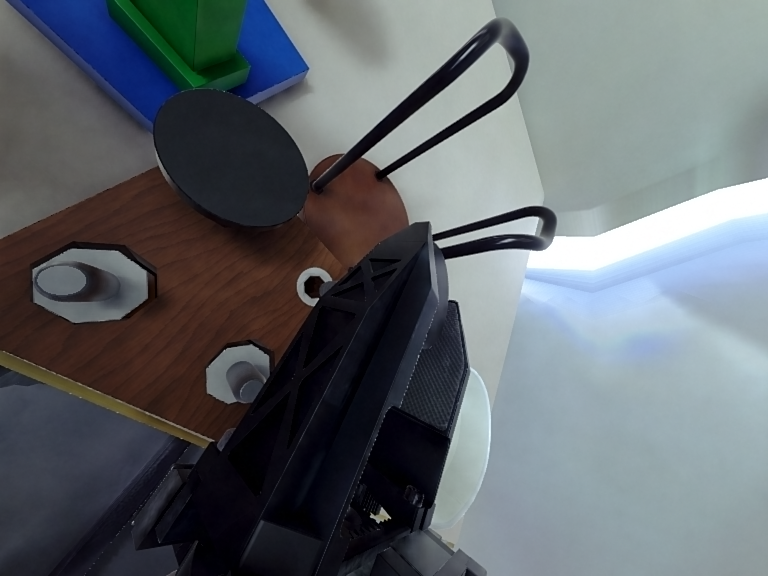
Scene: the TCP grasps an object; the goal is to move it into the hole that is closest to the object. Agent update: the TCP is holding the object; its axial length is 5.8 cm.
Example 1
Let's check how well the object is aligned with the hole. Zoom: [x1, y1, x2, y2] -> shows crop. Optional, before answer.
[260, 250, 360, 350]
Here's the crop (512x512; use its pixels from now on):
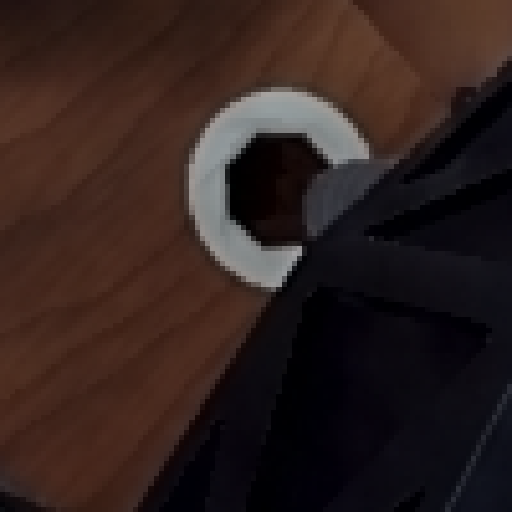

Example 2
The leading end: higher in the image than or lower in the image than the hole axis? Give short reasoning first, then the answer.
Leading end at (330, 207), hole at (288, 189)
Gap along the axis ≈ 3.9 mm
Pushed straight in, it lands at (312, 209)
Its miss has a component of 23.0 px down in the image
Scale that way ≈ 9.82 px/mm
Offset = 23.0 / 9.82 = 2.3 mm
Final answer: lower

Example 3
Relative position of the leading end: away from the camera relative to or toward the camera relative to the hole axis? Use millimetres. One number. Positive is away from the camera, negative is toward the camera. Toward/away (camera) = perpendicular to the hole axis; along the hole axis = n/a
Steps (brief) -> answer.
Leading end at (330, 207), hole at (288, 189)
Gap along the axis ≈ 3.9 mm
Pushed straight in, it lands at (312, 209)
Its miss has a component of 21.3 px away from the camera
Scale that way ≈ 9.14 px/mm
Offset = 21.3 / 9.14 = 2.3 mm
Final answer: 2.3

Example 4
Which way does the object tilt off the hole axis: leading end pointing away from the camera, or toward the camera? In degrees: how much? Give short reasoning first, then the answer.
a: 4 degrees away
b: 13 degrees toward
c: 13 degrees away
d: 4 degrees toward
Leading end at (330, 207)
10 mm back along its center line: (402, 209)
If it were straight, that would be at (381, 201)
The difference has a component of 21.0 px away from the camera
At about 9.3 px/mm, that's 21.0 / 9.3 = 2.3 mm
Its back end leans asin(2.3 / 10) = 13° that way, so its leading end points toward the camera
Final answer: b

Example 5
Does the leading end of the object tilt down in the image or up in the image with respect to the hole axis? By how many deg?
6 degrees up
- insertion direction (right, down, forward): [-0.67, 0.07, 0.74]
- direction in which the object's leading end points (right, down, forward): [-0.83, -0.02, 0.56]
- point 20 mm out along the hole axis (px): (389, 173)
